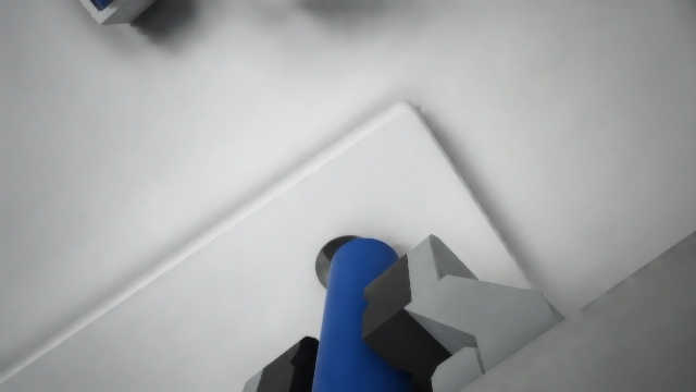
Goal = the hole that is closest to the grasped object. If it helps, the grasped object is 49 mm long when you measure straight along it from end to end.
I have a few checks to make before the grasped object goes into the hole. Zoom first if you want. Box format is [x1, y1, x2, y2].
[250, 82, 560, 392]
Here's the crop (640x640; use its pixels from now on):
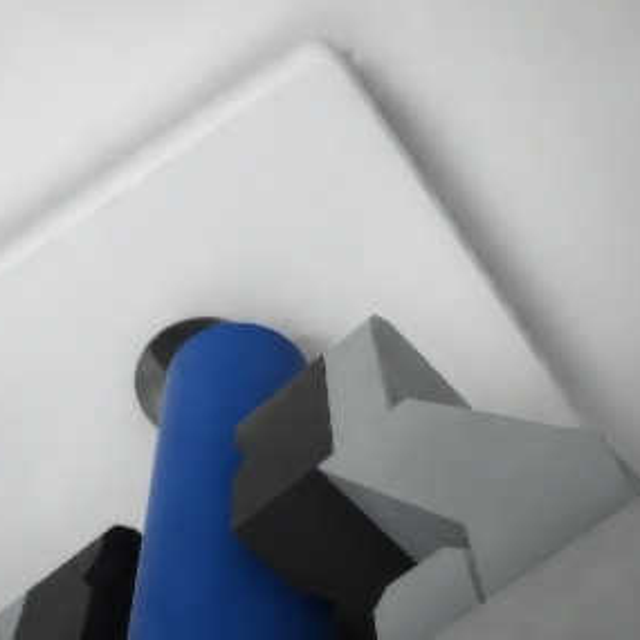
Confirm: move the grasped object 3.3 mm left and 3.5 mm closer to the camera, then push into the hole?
No. That move goes the wrong way. Move the grasped object 3.3 mm left and 3.5 mm farther from the camera. Then slide it straight in.
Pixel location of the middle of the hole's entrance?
(208,385)
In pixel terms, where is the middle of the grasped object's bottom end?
(239,386)
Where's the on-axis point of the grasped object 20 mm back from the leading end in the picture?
(237,496)
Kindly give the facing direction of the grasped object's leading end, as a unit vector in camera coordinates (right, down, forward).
[0.04, -0.36, 0.93]
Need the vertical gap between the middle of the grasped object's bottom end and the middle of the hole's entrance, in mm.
6.3
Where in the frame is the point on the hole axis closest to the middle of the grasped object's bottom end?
(206,413)
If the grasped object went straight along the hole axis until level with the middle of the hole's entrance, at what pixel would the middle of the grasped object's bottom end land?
(240,359)
